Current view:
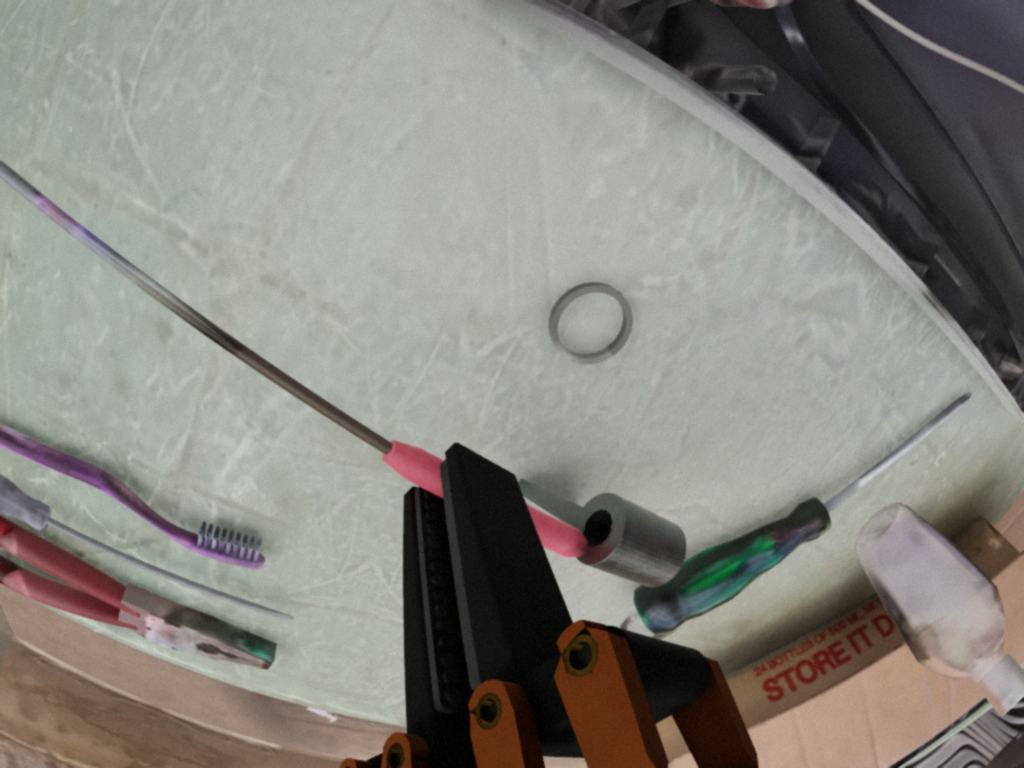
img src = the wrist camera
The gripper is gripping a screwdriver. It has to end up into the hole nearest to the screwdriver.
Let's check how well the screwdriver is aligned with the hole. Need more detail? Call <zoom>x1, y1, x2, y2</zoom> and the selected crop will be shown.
<zoom>510, 490, 630, 610</zoom>
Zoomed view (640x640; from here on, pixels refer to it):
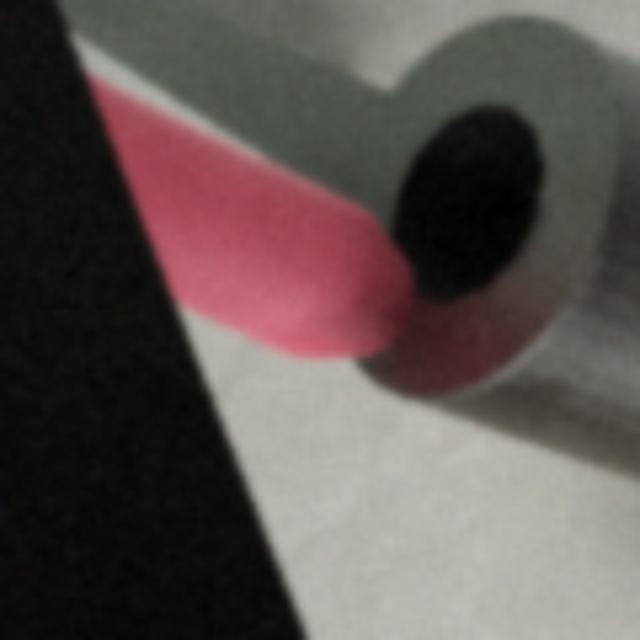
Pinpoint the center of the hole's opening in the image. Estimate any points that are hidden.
x=465, y=202
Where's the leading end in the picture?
x=369, y=303
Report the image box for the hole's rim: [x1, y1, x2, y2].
[391, 105, 542, 301]
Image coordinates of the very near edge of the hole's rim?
x=532, y=227
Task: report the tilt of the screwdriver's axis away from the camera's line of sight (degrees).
46°
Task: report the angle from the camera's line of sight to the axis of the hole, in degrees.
49°
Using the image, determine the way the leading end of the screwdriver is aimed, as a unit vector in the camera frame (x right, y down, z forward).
[0.71, 0.51, 0.48]
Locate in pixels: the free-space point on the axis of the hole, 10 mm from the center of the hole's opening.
x=345, y=150
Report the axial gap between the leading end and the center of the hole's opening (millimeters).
1 mm
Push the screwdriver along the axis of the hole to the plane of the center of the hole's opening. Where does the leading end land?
x=381, y=308
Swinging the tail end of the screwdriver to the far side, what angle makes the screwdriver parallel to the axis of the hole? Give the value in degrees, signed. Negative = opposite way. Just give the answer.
5
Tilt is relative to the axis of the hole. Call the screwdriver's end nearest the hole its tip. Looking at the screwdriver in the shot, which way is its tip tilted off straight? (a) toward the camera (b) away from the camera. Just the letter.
b
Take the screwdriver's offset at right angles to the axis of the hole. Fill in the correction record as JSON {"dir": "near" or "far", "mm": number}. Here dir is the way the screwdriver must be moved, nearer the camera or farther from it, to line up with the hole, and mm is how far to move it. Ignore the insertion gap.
{"dir": "near", "mm": 3}
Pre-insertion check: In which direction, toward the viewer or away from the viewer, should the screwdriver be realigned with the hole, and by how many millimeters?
Toward the viewer, 3 mm
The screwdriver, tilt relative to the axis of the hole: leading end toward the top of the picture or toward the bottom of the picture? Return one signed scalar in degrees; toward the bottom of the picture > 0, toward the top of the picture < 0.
4
